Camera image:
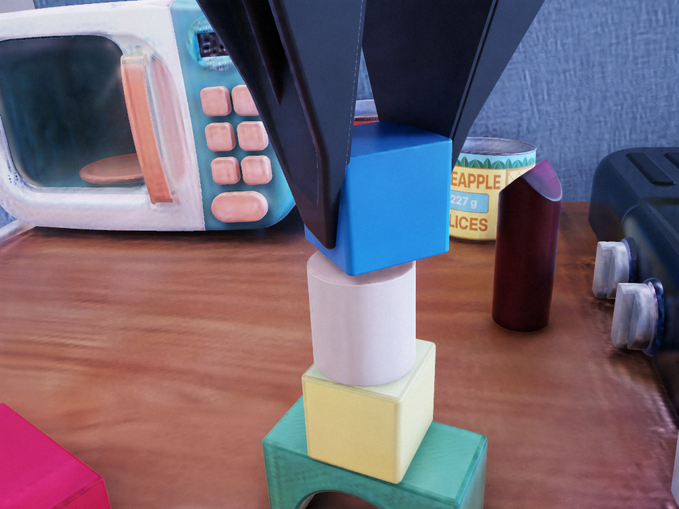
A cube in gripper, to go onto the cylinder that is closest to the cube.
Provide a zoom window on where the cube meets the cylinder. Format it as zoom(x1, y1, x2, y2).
zoom(260, 80, 500, 320)
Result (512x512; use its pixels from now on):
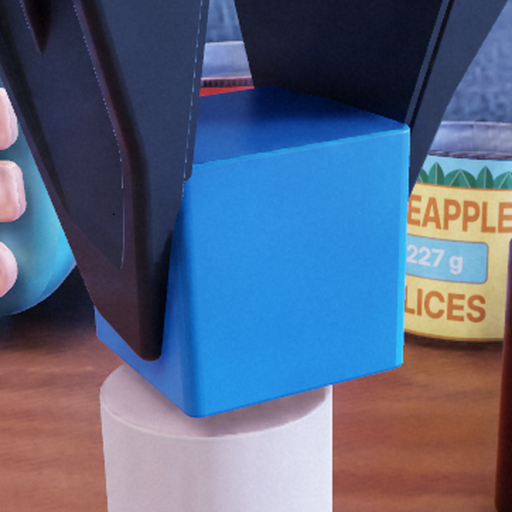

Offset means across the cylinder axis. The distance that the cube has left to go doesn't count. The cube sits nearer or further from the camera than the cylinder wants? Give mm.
Further, 3.3 mm.

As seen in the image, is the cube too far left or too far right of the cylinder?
Too far right

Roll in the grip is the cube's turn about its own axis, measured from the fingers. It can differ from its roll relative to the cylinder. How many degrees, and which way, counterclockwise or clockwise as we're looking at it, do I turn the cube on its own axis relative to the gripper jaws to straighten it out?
9 degrees counterclockwise

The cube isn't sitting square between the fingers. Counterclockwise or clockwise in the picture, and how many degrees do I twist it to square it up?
Counterclockwise, 9°

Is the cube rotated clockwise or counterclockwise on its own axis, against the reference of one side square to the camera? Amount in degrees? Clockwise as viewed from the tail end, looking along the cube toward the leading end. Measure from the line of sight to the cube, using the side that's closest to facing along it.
Counterclockwise, 27°

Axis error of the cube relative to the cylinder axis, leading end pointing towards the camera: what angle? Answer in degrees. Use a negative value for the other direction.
-1

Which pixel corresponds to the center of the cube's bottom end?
(244, 350)

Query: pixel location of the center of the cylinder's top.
(215, 384)

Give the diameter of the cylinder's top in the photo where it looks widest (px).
232 px

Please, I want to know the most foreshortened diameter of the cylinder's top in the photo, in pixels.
95 px

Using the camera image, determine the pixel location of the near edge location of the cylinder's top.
(215, 436)

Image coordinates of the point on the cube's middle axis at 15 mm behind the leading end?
(241, 235)

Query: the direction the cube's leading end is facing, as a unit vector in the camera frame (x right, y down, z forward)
[0.05, 0.91, 0.41]

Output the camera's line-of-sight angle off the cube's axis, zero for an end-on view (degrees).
67°

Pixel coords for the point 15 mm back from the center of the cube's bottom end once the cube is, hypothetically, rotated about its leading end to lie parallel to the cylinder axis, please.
(241, 235)

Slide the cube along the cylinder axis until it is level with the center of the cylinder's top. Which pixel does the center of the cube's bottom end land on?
(245, 373)
